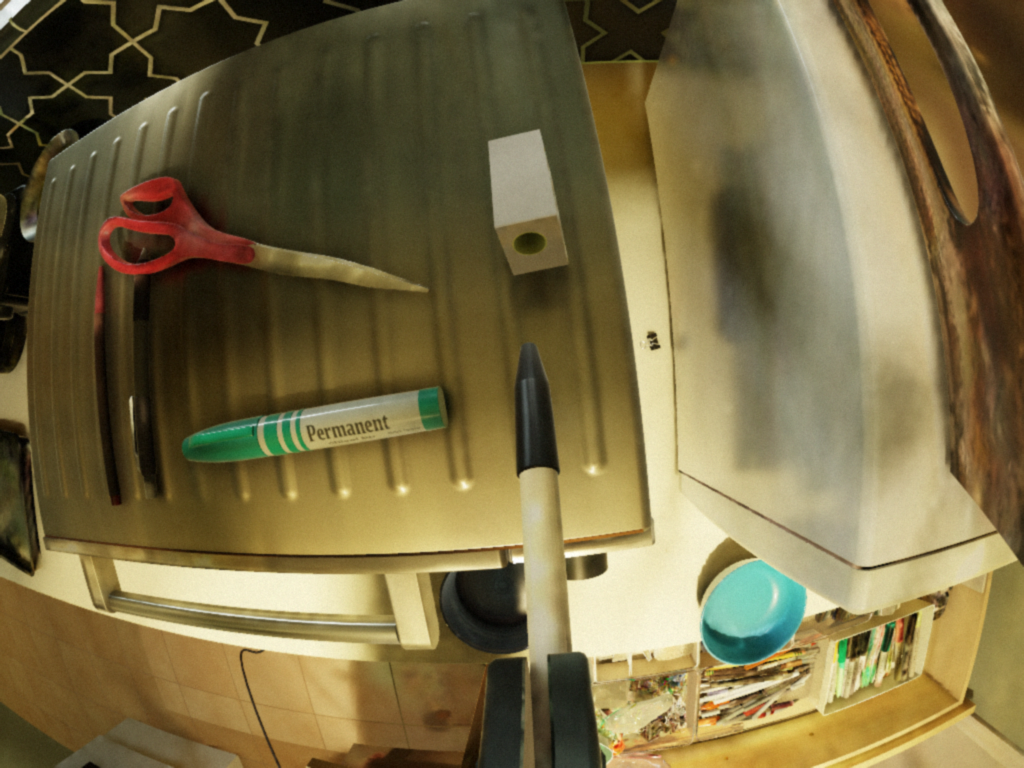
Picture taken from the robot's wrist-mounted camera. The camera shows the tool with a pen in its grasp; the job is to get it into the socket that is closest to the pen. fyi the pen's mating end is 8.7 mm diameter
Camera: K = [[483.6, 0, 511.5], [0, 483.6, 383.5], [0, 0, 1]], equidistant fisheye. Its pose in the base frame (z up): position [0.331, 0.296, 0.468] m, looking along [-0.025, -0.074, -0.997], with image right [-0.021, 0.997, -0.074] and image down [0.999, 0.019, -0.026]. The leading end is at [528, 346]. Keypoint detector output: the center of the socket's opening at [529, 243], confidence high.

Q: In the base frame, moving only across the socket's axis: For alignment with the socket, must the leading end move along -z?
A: yes
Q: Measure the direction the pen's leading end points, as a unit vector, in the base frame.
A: [-0.84, -0.10, -0.53]
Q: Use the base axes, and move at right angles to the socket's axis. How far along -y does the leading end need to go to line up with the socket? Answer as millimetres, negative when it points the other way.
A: -3.7
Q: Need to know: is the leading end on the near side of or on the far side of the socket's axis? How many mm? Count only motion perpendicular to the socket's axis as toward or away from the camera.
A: 5.1 mm to the near side
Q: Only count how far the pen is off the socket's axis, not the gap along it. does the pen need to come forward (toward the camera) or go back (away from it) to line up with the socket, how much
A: back, 5.1 mm
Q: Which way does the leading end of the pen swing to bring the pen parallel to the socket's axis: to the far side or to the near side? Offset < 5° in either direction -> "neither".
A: near side
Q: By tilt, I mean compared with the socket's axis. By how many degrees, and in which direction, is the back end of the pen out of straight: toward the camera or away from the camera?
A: 7°, toward the camera
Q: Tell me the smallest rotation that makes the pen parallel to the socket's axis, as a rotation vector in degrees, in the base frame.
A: [-1, 7, 1]
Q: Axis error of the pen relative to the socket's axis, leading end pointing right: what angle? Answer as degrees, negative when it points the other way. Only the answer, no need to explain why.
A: 1
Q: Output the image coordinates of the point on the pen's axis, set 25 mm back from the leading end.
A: [535, 437]
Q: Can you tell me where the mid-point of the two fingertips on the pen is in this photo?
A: [545, 683]
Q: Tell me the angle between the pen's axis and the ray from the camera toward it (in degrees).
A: 52
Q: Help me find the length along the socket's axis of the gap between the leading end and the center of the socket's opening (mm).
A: 38.7
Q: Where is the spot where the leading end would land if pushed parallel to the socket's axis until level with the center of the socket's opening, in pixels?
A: [516, 233]
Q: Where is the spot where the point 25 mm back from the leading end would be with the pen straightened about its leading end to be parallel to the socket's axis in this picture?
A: [538, 443]
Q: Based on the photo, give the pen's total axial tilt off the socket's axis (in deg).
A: 7
